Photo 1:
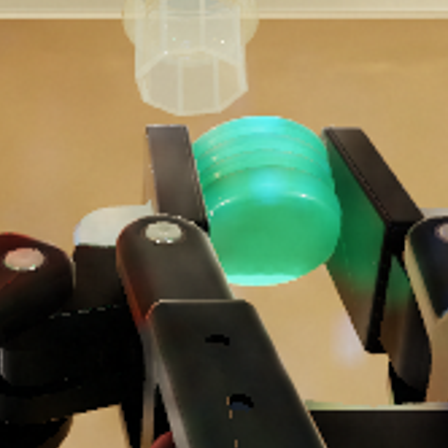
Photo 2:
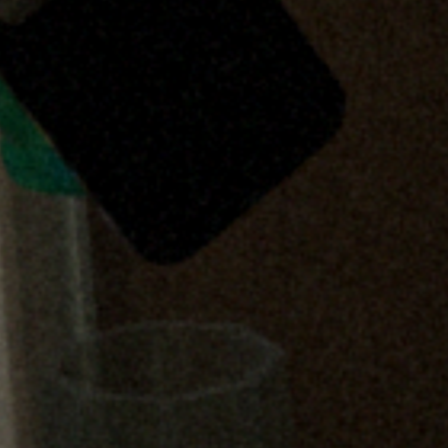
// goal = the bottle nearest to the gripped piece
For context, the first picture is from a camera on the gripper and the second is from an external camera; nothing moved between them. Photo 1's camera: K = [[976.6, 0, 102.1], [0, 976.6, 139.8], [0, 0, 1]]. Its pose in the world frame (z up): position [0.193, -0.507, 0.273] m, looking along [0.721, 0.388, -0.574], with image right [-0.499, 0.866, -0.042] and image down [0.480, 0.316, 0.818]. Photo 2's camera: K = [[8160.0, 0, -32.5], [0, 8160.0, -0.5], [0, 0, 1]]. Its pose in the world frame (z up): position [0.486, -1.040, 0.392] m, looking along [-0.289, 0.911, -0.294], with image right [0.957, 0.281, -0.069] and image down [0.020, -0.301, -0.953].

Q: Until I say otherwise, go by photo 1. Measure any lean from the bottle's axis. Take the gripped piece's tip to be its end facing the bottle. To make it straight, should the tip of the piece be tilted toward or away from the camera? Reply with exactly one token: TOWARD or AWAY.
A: TOWARD

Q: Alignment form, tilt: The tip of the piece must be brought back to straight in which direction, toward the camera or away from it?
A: The tip must be brought back 9° toward the camera.

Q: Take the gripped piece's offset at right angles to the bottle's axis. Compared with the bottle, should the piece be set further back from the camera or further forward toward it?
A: Further forward

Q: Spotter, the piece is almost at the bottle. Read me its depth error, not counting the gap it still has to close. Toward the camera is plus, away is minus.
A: -5 mm

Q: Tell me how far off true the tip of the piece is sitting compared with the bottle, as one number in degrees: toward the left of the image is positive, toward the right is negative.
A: 5°

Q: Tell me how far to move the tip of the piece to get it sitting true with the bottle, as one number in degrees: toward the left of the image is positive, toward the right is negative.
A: -5°
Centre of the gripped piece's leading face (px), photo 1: [252, 166]
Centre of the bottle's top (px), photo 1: [191, 82]
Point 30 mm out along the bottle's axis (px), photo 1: [193, 228]
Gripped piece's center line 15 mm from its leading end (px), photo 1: [264, 234]
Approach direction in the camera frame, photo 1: [0.04, -0.82, 0.57]
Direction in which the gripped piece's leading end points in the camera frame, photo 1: [-0.02, -0.71, 0.70]
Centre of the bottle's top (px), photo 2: [162, 360]
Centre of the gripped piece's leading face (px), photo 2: [158, 142]
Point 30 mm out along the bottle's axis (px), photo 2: [139, 15]
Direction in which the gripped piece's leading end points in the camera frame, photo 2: [0.25, 0.93, 0.27]
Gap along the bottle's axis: 15 mm
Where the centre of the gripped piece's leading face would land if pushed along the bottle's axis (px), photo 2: [170, 315]
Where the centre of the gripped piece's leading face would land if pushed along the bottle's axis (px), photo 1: [248, 96]
